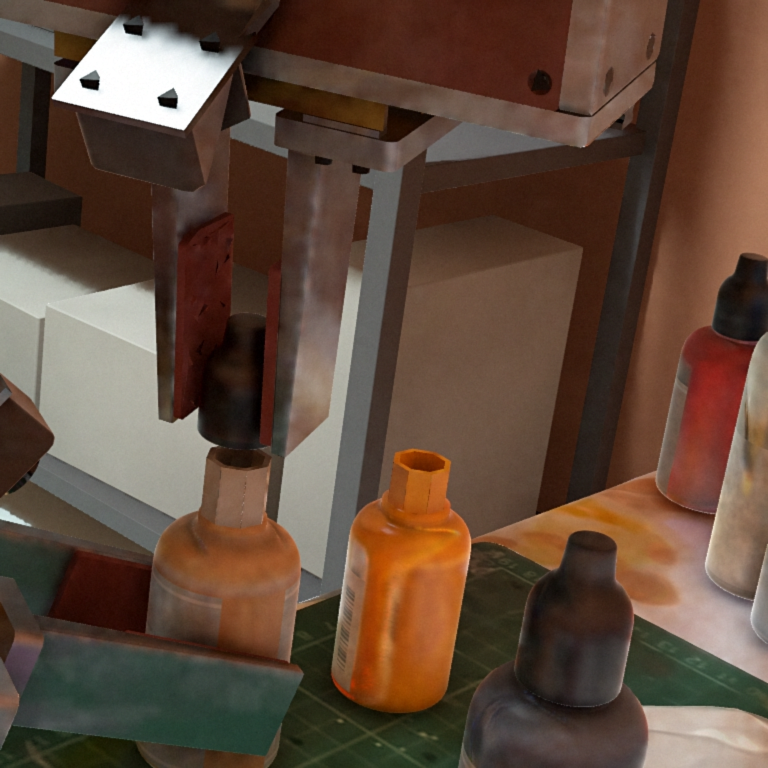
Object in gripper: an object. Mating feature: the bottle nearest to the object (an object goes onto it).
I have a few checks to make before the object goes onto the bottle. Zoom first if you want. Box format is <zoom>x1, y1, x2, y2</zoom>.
<zoom>150, 300, 370, 520</zoom>
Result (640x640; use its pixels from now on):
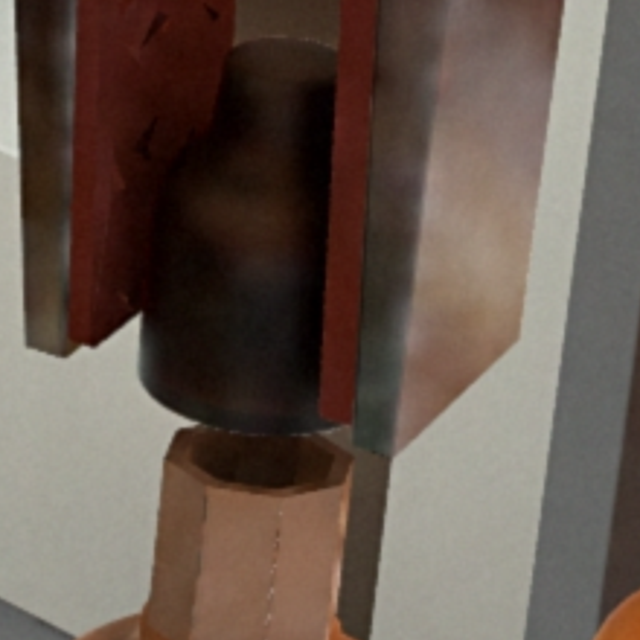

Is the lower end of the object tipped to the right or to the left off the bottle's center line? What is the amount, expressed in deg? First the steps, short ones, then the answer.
Lower end at [262, 381]
20 mm back along its center line: [281, 145]
If it were straight, that would be at [288, 140]
The difference has a component of 5.9 px to the left
At about 13.24 px/mm, that's 5.9 / 13.24 = 0.4 mm
Its upper end leans asin(0.4 / 20) = 1° that way, so its lower end points to the right
=> 1 degree right

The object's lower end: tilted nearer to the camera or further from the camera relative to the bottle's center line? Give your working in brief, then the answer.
Lower end at [262, 381]
20 mm back along its center line: [281, 145]
If it were straight, that would be at [288, 140]
The difference has a component of 4.9 px nearer to the camera
At about 4.66 px/mm, that's 4.9 / 4.66 = 1.1 mm
Its upper end leans asin(1.1 / 20) = 3° that way, so its lower end points further from the camera
=> Further

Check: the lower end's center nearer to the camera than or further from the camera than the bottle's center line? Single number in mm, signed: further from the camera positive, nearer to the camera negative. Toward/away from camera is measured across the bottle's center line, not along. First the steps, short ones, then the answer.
Lower end at [262, 381], bottle at [259, 456]
Gap along the axis ≈ 4.9 mm
Pushed straight on, it lands at [255, 439]
Its miss has a component of 16.5 px further from the camera
Scale that way ≈ 5.29 px/mm
Offset = 16.5 / 5.29 = 3.1 mm
=> 3.1
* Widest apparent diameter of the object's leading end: 251 px
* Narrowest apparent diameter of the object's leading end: 111 px
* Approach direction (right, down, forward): [-0.13, 0.92, 0.36]
